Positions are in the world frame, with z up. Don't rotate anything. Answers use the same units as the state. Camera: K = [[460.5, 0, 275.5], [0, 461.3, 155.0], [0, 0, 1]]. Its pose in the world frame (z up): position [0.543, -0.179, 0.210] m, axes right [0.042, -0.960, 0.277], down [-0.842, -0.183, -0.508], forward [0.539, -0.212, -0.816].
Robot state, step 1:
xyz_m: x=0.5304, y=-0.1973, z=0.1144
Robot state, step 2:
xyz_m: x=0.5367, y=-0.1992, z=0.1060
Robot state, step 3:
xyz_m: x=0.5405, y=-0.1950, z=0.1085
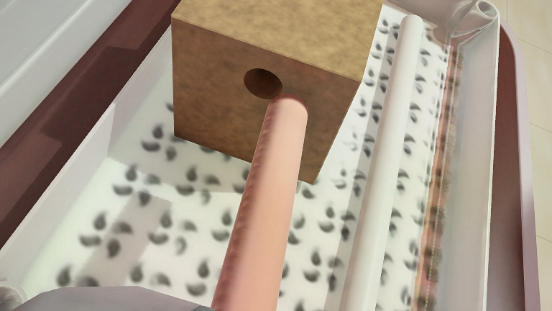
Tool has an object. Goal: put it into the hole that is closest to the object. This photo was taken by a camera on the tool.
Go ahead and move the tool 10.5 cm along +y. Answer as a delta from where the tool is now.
x=0.0000, y=0.1050, z=0.0000
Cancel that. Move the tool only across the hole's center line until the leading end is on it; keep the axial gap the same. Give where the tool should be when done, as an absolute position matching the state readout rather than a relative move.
x=0.5438, y=-0.1828, z=0.1030
